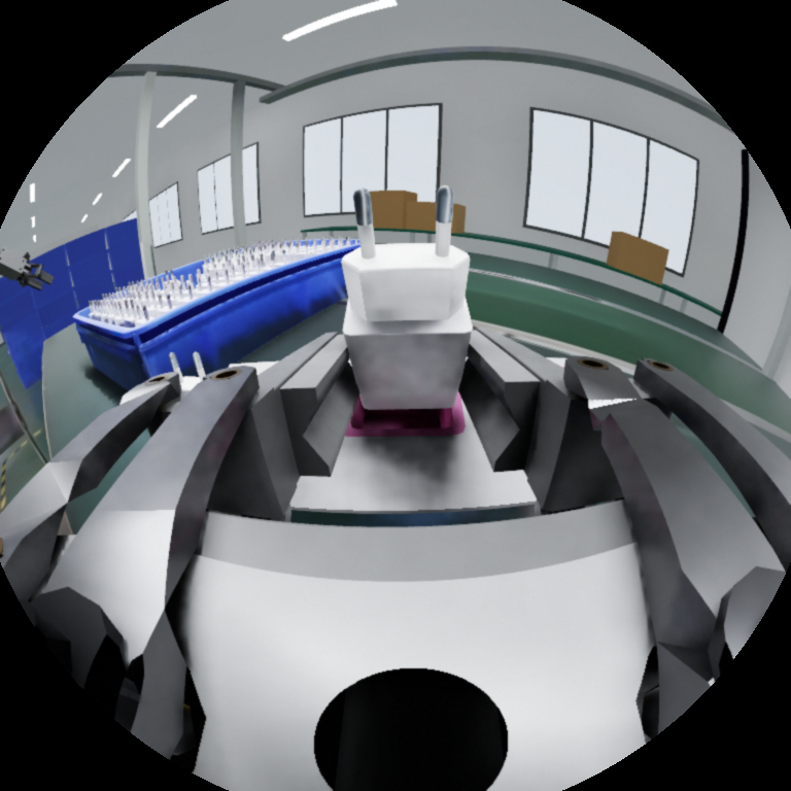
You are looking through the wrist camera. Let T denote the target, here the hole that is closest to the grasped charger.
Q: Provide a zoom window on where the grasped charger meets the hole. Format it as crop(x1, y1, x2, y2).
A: crop(260, 130, 660, 530)
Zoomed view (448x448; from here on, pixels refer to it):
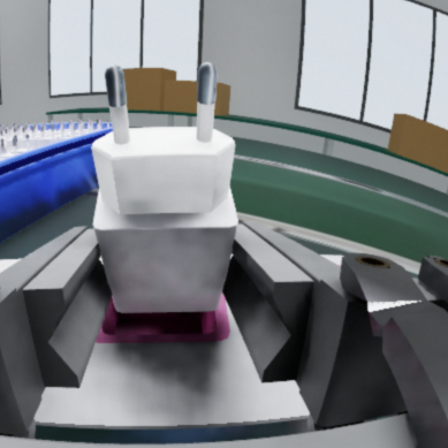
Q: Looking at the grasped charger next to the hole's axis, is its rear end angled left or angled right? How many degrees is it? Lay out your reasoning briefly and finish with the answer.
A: Leading end at (166, 284)
50 mm back along its center line: (164, 173)
If it were straight, that would be at (168, 167)
The difference has a component of 4.2 px left
At about 3.86 px/mm, that's 4.2 / 3.86 = 1.1 mm
Its rear end leans asin(1.1 / 50) = 1° that way, so its leading end points right
Answer: 1 degree left
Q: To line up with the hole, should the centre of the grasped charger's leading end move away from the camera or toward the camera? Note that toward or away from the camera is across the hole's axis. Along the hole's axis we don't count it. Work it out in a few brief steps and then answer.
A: Leading end at (166, 284), hole at (158, 300)
Gap along the axis ≈ 6.8 mm
Pushed straight in, it lands at (166, 295)
Its miss has a component of 5.4 px away from the camera
Scale that way ≈ 2.11 px/mm
Offset = 5.4 / 2.11 = 2.6 mm
Answer: Toward
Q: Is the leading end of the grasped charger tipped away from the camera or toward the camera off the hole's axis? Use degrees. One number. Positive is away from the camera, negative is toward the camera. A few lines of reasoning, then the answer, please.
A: If it were straight, the grasped charger would be seen about 38° from end-on
It's seen about 35° from end-on
Its rear end leans 38 - 35 = 3° toward the camera, so its leading end points away from the camera
Answer: +3
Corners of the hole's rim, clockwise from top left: (106, 271), (209, 270), (217, 333), (100, 334)
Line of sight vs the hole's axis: 35 degrees
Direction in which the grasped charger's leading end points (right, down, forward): [0.05, 0.54, 0.84]
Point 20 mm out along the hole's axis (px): (158, 266)
